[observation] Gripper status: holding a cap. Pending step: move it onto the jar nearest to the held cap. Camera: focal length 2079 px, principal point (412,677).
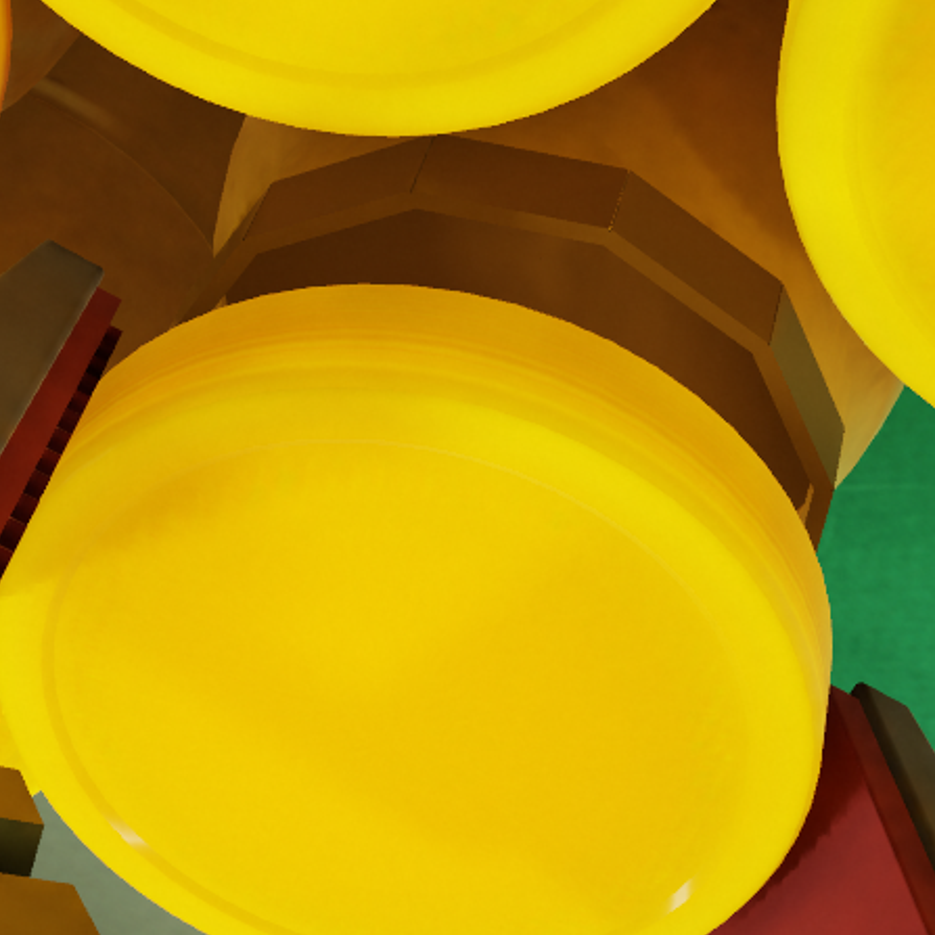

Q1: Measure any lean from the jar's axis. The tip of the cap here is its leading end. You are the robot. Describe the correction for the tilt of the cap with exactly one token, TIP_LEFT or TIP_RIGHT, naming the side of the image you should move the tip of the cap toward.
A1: TIP_RIGHT

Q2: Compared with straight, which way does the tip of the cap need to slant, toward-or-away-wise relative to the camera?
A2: Toward the camera

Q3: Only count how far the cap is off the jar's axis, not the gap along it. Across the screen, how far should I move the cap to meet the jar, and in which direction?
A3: 1 mm to the right

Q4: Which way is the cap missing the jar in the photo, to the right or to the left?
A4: It's missing it to the left.

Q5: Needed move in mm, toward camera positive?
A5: 3 mm

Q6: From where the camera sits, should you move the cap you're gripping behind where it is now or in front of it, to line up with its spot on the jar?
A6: In front
